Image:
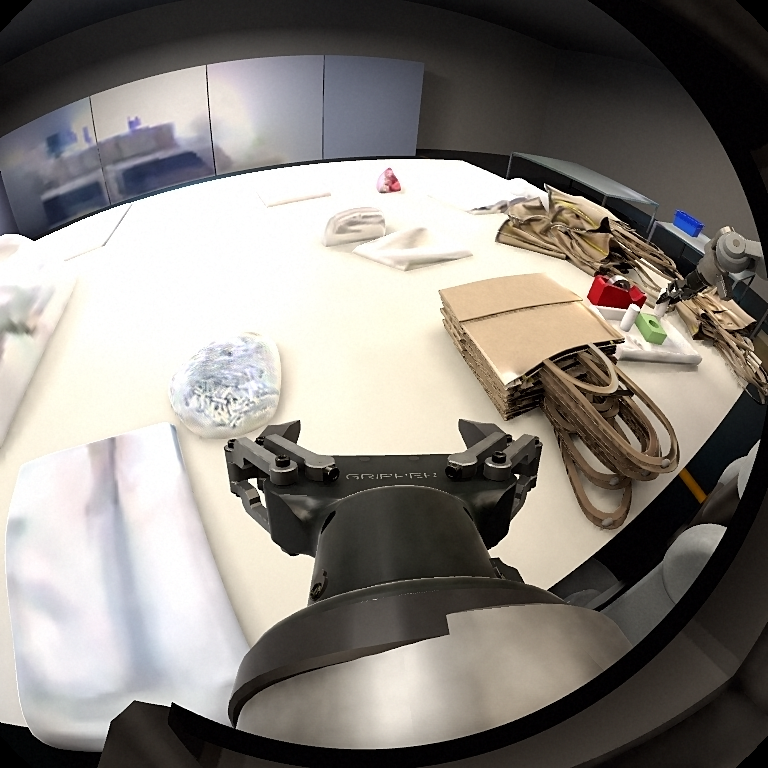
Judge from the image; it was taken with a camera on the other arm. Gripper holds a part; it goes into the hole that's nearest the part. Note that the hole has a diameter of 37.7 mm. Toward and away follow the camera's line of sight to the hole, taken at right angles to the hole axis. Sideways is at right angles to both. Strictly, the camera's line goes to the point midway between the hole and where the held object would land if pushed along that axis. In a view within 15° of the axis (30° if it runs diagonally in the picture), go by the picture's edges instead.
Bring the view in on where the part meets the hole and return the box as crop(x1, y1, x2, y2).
crop(620, 270, 720, 370)
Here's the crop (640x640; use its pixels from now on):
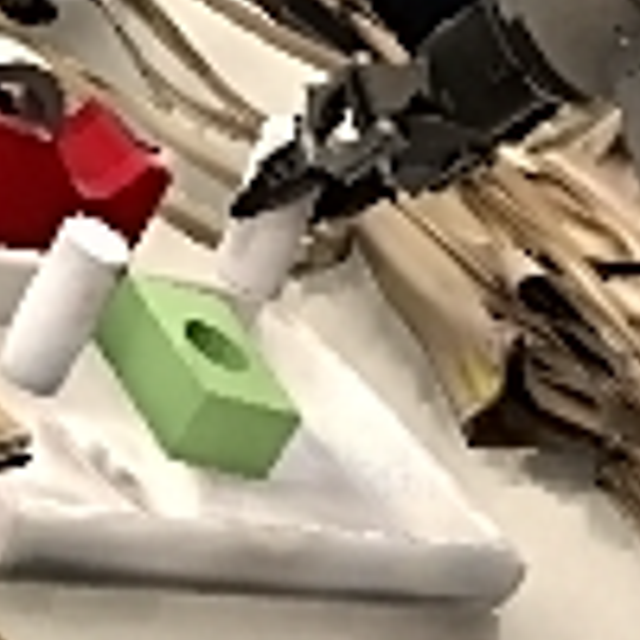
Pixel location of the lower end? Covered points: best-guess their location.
(245,283)
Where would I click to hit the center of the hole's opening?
(216,346)
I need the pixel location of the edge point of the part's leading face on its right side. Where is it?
(277,300)
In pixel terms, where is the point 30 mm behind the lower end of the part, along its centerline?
(267,225)
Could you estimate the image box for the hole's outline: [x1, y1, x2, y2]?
[183, 320, 249, 373]
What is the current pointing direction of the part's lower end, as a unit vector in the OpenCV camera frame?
[-0.04, 0.79, 0.61]
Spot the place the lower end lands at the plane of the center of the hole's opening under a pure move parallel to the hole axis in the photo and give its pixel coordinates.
(212,342)
